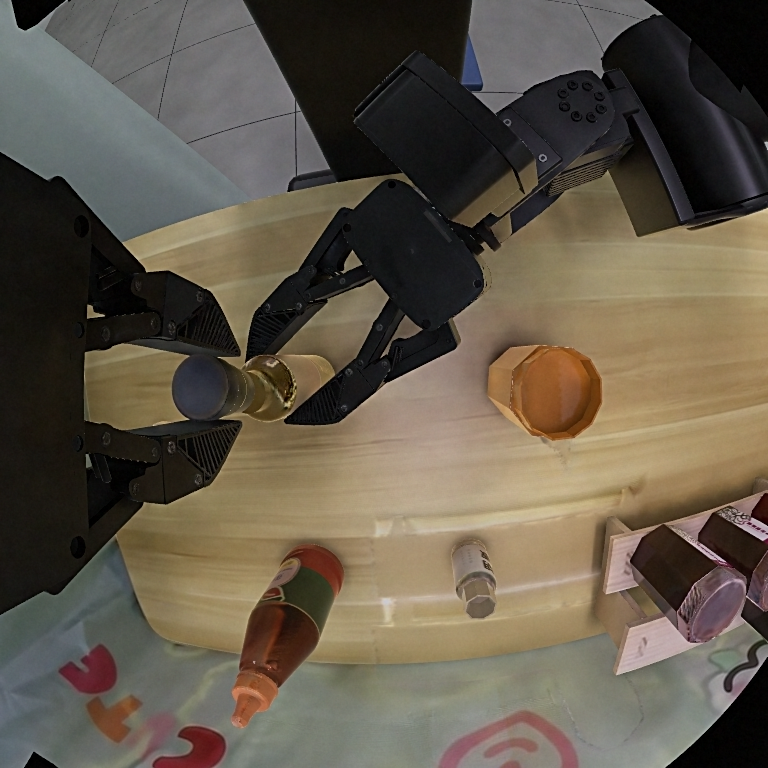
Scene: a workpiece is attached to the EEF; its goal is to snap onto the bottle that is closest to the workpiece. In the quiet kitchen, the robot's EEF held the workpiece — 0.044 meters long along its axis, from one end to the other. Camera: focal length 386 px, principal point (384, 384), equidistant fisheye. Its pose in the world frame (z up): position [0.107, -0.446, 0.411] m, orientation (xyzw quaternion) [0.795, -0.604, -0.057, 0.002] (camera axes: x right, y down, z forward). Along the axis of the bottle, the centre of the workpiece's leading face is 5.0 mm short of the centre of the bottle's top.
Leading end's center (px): (234, 390)
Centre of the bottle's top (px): (246, 392)
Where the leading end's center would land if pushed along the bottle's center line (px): (238, 390)
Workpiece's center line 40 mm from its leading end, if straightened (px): (198, 398)
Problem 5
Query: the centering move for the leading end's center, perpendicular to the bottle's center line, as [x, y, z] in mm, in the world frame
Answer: [0.0, -6.0, 0.0]
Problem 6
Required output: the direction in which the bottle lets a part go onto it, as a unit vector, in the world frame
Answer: [0.00, 0.00, -1.00]
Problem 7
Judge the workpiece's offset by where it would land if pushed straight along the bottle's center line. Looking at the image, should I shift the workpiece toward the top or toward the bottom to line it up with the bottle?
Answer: Shift it toward the bottom of the image.
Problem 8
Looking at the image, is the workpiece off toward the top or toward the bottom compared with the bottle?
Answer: It's off toward the top of the image.
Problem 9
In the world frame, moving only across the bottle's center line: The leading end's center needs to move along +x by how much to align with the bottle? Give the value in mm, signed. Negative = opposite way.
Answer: 0.0
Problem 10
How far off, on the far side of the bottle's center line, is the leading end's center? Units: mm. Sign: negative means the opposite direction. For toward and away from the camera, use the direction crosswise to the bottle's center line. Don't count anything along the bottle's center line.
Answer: 5.4
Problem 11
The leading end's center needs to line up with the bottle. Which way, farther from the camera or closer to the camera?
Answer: Closer
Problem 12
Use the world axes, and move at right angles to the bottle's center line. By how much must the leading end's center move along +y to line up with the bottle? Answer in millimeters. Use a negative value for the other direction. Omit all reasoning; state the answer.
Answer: -6.0
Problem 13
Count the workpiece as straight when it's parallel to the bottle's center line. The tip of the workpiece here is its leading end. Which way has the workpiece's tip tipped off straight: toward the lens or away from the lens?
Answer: Away from the lens, by 5°.
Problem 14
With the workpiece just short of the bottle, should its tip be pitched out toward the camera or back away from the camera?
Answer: Out toward the camera
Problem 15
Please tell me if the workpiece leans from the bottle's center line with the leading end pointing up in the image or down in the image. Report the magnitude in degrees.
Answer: Down, 6 deg
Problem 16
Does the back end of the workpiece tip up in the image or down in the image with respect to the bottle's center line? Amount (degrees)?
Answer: Up, 6 deg
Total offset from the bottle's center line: 6.0 mm
